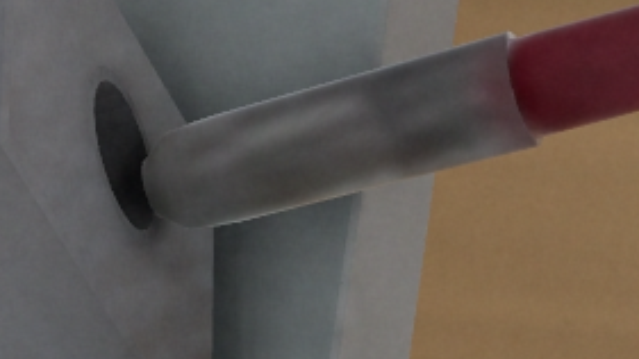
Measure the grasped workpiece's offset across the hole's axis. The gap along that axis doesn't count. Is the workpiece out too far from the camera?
Yes

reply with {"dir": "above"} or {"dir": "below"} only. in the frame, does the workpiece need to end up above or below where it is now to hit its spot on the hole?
{"dir": "above"}

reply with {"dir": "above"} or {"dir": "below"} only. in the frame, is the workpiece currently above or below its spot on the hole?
{"dir": "below"}

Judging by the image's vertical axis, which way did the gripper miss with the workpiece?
Down
